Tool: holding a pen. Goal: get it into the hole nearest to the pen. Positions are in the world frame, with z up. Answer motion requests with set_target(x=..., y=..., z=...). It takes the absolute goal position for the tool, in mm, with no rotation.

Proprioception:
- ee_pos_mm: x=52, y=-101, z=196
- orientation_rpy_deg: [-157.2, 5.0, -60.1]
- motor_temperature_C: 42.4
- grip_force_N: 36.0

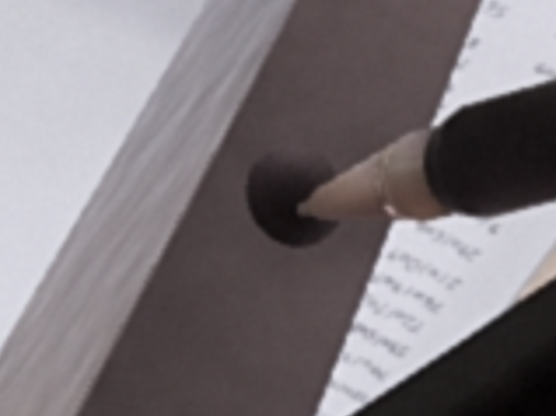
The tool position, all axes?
x=52, y=-101, z=196
